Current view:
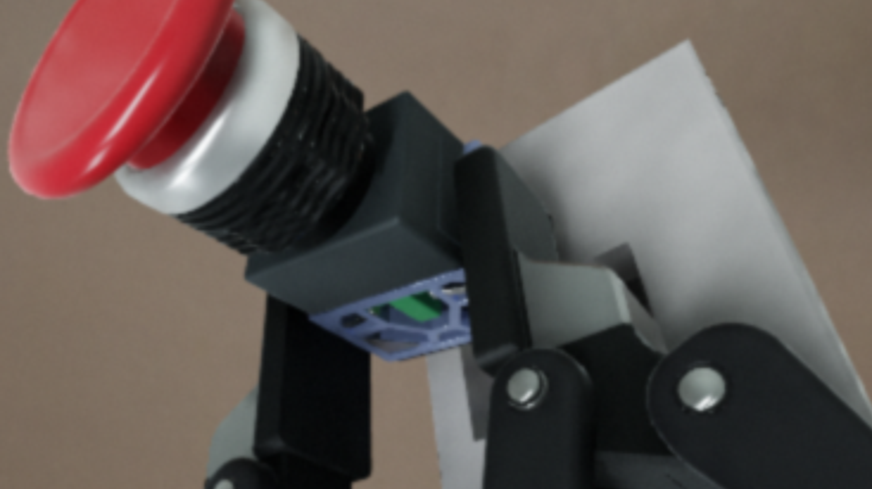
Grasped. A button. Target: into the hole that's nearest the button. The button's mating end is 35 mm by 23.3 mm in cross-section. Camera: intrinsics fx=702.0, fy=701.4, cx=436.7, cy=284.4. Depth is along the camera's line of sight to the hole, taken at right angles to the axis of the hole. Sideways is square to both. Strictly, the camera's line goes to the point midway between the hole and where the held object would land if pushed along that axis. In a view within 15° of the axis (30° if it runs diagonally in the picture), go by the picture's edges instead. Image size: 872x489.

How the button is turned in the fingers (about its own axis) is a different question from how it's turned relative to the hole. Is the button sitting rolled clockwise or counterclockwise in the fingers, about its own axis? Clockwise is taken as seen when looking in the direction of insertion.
Clockwise
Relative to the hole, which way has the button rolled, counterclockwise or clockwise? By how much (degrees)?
10.0 deg clockwise
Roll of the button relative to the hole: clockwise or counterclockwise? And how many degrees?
10.0 deg clockwise
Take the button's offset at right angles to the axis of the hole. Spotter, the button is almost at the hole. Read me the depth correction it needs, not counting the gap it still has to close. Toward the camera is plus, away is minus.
+19.9 mm
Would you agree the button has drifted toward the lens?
No
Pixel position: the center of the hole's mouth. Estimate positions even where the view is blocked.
(550, 342)
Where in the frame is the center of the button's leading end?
(474, 292)
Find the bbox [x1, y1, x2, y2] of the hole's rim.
[455, 241, 671, 442]
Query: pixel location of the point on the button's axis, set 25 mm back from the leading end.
(390, 233)
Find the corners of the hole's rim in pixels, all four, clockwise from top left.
(455, 321), (628, 241), (671, 369), (474, 442)
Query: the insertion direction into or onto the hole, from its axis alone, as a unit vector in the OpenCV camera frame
[0.59, 0.39, 0.71]
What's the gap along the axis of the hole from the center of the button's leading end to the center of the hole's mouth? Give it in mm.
1.4 mm
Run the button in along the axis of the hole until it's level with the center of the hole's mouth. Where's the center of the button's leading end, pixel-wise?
(477, 295)
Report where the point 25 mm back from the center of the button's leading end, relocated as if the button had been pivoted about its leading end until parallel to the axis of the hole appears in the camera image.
(390, 234)
